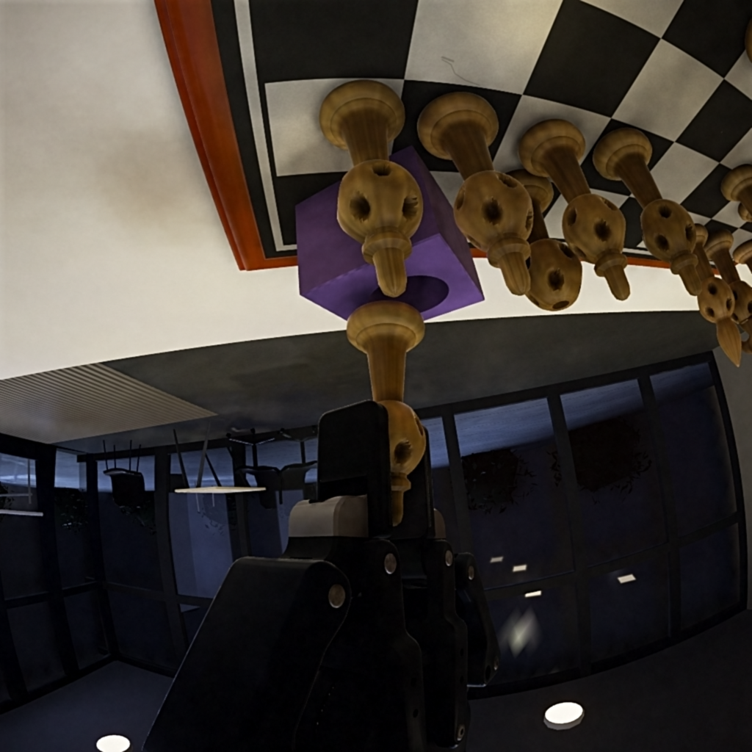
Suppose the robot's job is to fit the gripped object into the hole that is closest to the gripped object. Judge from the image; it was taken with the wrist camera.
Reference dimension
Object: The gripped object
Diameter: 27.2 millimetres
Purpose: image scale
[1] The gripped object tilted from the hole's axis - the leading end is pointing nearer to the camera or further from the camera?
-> Further
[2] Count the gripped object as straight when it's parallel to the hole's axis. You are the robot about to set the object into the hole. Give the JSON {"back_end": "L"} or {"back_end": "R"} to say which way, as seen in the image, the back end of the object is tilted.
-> {"back_end": "L"}
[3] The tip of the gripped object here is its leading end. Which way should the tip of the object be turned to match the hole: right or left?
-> Left
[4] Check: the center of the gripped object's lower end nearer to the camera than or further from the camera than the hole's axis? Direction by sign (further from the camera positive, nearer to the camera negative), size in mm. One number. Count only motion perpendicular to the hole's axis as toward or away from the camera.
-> -3.2
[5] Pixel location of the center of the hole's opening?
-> (408, 297)
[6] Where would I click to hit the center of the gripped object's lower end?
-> (385, 322)
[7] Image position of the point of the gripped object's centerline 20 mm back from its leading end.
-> (387, 373)
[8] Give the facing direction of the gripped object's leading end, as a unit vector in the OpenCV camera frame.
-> [-0.02, -0.90, 0.44]
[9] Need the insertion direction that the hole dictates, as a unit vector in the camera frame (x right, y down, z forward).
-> [-0.14, -0.95, 0.29]
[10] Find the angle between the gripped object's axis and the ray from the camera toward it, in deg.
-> 56 deg
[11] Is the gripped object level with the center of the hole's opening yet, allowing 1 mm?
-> No
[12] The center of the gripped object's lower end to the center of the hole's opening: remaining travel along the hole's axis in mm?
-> 9.7 mm
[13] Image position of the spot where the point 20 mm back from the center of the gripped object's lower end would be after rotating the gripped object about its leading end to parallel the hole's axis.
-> (394, 376)
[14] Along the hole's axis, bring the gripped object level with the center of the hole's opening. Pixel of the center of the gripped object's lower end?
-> (381, 298)
